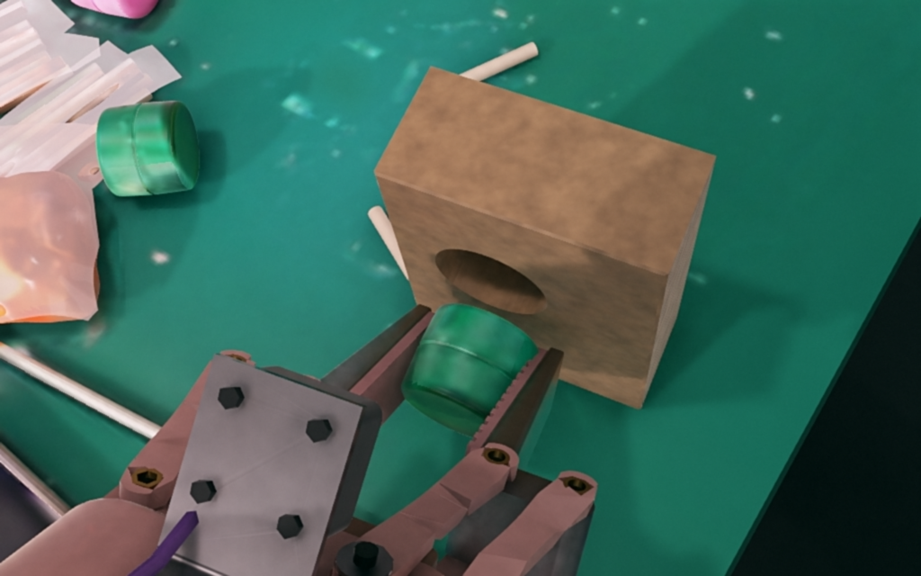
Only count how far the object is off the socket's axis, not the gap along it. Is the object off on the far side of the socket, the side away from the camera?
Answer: Yes

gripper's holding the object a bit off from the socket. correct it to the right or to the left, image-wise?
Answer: to the left

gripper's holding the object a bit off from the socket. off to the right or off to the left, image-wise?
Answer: to the right
